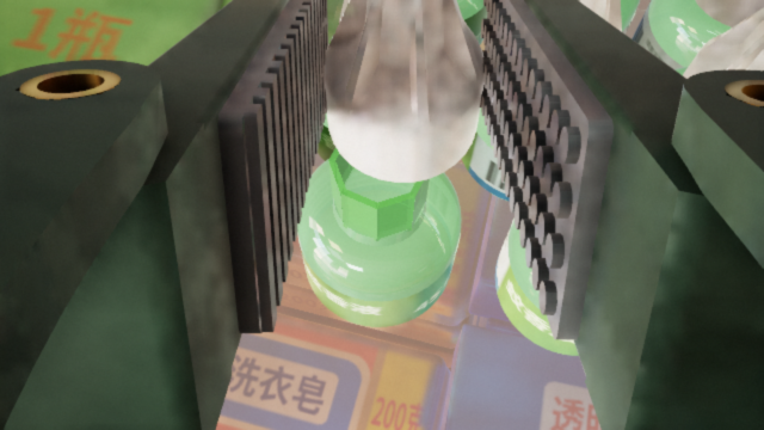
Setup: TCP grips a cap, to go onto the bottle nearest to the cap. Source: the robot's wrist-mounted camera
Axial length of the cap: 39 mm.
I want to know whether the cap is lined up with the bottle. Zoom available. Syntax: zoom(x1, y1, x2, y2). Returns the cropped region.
zoom(250, 0, 600, 350)
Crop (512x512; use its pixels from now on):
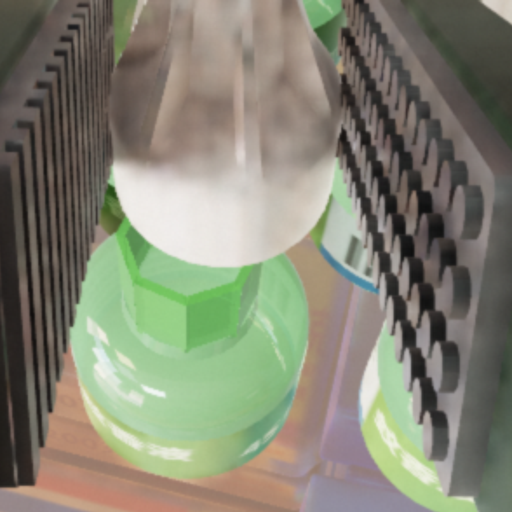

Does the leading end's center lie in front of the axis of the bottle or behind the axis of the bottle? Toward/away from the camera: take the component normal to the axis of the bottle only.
in front

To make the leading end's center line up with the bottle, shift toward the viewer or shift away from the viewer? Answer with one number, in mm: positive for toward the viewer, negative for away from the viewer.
-3

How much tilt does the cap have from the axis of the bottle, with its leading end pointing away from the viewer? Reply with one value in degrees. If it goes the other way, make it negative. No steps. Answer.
+2

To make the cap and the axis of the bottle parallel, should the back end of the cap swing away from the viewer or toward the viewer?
away

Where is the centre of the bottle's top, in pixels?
[190, 238]

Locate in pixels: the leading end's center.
[223, 170]

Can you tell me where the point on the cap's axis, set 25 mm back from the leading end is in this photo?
[227, 39]

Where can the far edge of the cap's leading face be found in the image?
[226, 80]

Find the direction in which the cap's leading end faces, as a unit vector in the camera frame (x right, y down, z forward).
[0.01, 0.41, 0.91]

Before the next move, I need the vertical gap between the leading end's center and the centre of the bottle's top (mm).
22 mm

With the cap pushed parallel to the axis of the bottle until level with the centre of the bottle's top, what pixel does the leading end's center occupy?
[217, 257]
